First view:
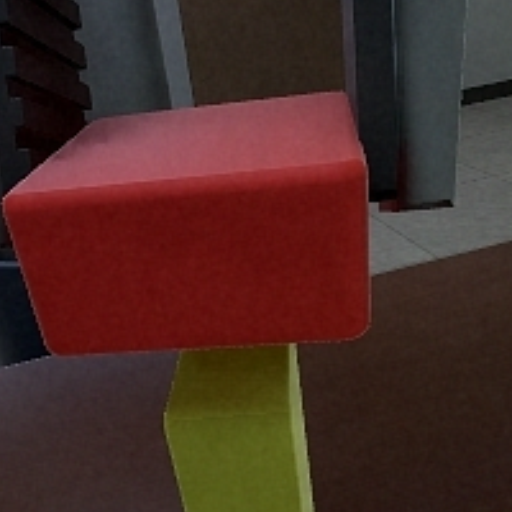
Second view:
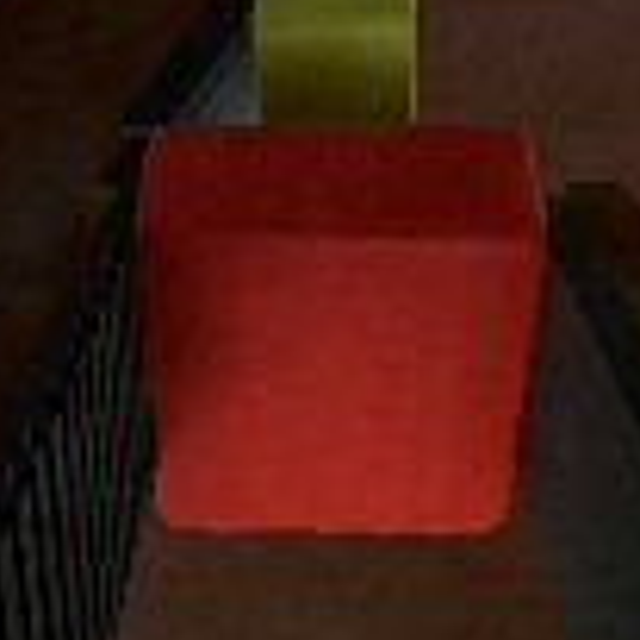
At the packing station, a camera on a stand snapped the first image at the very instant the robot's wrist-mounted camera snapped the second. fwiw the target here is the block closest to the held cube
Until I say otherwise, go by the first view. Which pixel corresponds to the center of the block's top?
(233, 343)

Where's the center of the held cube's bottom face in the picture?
(220, 282)

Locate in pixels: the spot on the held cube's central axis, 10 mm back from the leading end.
(206, 189)

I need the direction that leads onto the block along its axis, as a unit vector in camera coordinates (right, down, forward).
[0.14, 0.83, 0.53]

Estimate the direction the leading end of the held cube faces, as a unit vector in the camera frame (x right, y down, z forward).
[0.13, 0.83, 0.54]

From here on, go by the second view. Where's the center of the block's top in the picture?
(335, 184)

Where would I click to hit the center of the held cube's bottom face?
(335, 282)

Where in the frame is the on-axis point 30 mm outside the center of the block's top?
(331, 417)

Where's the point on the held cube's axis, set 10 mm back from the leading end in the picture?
(335, 359)

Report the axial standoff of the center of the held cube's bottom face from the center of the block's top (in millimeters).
9 mm

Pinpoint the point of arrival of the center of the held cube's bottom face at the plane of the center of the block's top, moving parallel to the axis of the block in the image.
(336, 217)

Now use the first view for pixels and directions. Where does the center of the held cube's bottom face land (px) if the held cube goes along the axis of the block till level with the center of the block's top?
(232, 357)

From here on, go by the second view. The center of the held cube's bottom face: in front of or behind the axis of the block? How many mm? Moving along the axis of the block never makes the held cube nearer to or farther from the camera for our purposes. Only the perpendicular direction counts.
Behind, 3 mm

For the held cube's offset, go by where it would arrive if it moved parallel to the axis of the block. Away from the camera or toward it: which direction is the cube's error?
Away from the camera.

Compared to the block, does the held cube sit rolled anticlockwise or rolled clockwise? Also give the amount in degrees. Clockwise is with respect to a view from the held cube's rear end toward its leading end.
Clockwise, 2 degrees

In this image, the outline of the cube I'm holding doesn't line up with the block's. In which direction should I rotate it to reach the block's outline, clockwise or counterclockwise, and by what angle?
Counterclockwise, 2°.

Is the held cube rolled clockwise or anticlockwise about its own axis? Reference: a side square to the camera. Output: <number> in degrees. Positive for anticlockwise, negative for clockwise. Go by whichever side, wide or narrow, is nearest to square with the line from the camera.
-2

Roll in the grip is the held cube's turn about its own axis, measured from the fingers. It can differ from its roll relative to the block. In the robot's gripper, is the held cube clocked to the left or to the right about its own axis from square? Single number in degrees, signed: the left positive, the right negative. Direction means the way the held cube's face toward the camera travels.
-1

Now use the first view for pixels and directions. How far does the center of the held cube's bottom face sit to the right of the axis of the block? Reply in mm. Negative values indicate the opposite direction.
0
